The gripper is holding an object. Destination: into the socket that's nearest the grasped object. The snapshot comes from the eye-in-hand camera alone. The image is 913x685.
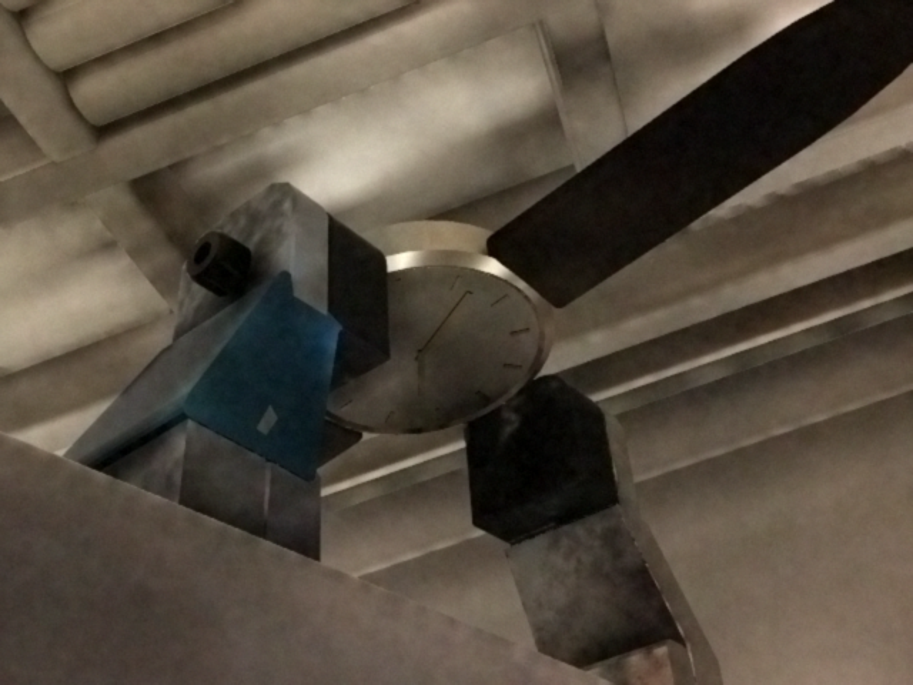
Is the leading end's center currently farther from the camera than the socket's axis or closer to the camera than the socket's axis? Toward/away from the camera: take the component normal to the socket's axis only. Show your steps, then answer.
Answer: Leading end at (412, 311), socket at (382, 203)
Gap along the axis ≈ 41.1 mm
Pushed straight in, it lands at (369, 123)
Its miss has a component of 80.7 px closer to the camera
Scale that way ≈ 4.89 px/mm
Offset = 80.7 / 4.89 = 16.5 mm
=> Closer
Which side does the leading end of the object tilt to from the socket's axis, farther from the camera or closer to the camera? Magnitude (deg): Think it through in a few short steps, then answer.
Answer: Leading end at (412, 311)
10 mm back along its center line: (423, 369)
If it were straight, that would be at (425, 368)
The difference has a component of 0.1 px farther from the camera
At about 5.17 px/mm, that's 0.1 / 5.17 = 0.0 mm
Its tail end leans asin(0.0 / 10) = 0° that way
=> 0 degrees
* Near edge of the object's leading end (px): (391, 216)
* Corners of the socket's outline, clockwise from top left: (128, 182), (545, 20), (601, 222), (253, 349)
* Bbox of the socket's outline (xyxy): [128, 20, 601, 349]
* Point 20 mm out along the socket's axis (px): (401, 286)
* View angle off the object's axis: 47 degrees
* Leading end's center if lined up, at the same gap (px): (424, 389)
